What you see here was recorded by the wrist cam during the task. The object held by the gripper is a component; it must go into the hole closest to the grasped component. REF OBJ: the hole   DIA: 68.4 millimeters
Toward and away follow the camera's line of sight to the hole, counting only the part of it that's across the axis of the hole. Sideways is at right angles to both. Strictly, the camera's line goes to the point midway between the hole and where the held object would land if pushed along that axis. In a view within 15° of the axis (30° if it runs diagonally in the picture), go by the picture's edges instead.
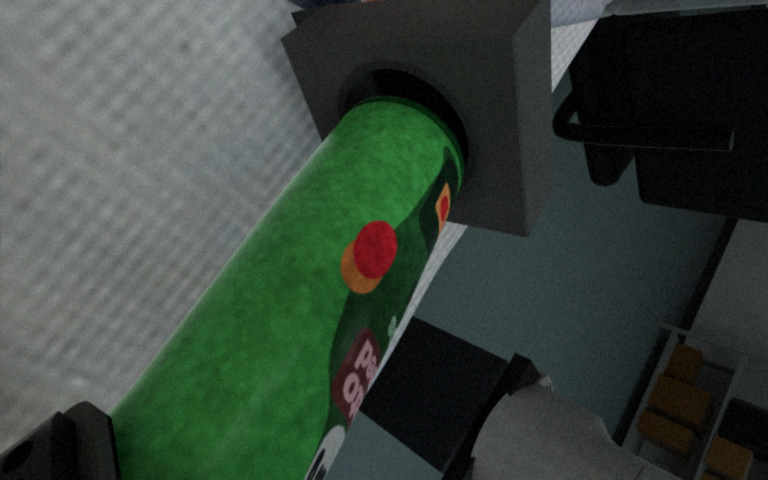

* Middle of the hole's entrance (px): (404, 135)
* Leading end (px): (399, 158)
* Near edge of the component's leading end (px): (436, 112)
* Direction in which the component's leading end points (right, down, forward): [0.38, -0.68, 0.63]
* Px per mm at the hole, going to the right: 2.1
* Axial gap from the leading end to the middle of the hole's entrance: 5.8 mm
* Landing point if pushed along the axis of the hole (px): (404, 151)
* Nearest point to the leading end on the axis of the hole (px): (398, 142)

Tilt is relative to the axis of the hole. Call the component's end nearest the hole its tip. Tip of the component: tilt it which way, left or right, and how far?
5° to the right

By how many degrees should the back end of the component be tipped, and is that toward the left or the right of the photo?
5°, toward the left.

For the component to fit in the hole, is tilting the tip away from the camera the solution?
No

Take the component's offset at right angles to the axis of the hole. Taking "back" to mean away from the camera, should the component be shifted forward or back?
forward

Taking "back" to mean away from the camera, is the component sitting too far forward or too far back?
too far back

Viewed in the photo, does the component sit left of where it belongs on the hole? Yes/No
No

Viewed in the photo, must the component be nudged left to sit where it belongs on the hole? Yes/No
Yes
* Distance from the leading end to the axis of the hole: 9.6 mm
